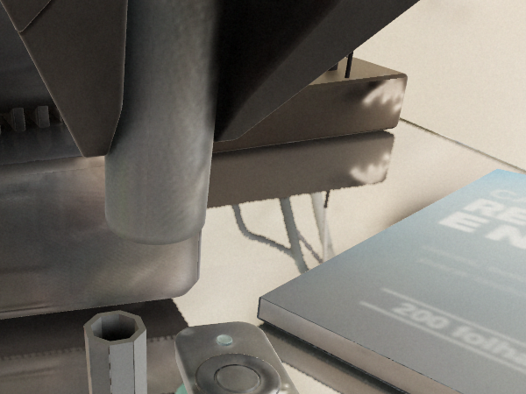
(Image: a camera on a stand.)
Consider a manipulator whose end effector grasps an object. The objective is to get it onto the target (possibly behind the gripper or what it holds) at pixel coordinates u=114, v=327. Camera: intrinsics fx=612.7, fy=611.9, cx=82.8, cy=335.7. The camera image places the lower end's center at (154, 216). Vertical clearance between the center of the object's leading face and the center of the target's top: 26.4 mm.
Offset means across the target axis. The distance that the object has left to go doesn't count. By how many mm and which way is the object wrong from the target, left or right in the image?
8 mm right

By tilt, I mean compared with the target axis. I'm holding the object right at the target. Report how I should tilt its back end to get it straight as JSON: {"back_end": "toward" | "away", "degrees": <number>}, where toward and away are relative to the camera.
{"back_end": "away", "degrees": 7.6}

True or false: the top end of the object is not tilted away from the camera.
True

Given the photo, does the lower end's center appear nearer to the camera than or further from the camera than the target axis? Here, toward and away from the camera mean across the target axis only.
Nearer

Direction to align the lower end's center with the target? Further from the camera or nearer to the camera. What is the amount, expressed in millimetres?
Further, 6 mm

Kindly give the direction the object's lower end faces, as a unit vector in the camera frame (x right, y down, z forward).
[0.04, 0.74, 0.67]

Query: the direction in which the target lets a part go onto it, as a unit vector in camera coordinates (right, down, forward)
[0.07, 0.82, 0.57]

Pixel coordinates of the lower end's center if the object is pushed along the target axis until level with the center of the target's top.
(155, 341)
